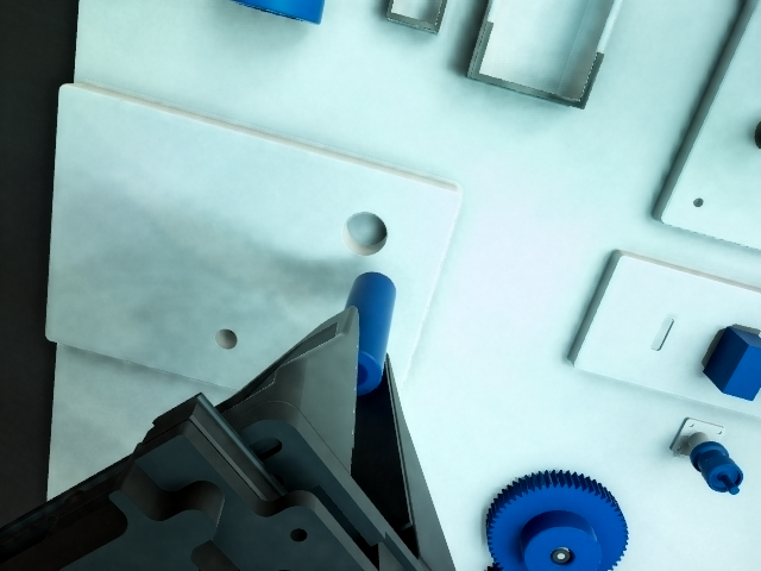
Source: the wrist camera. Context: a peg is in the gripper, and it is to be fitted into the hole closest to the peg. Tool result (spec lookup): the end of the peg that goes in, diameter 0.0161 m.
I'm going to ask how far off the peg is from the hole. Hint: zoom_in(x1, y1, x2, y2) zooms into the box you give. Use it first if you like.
zoom_in(250, 180, 500, 430)
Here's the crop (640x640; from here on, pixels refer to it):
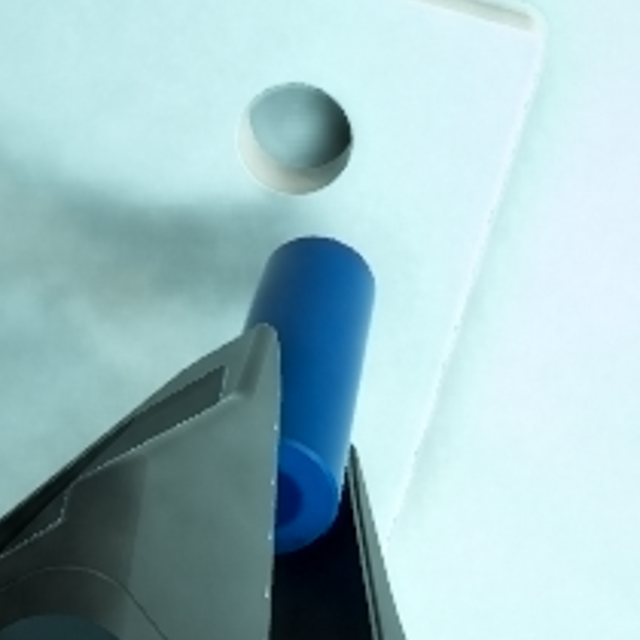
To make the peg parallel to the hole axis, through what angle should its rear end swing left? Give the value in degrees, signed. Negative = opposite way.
0
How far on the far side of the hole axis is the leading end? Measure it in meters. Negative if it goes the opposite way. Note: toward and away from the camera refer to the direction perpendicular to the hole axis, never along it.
0.0136
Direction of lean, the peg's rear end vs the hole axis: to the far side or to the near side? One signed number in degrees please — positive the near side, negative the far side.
-7
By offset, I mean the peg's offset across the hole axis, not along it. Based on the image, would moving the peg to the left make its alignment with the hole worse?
No
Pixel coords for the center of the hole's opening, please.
[294, 139]
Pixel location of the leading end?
[318, 287]
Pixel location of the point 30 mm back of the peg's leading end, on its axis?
[288, 402]
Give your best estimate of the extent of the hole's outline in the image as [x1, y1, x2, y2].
[237, 83, 351, 194]
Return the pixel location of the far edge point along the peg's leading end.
[303, 335]
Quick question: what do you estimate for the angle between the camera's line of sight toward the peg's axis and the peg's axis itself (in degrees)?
28°
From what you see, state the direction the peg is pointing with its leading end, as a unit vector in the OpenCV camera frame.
[0.11, -0.45, 0.89]
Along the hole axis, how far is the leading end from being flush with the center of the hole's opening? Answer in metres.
0.0189 m
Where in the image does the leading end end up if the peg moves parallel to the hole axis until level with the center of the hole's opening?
[329, 242]
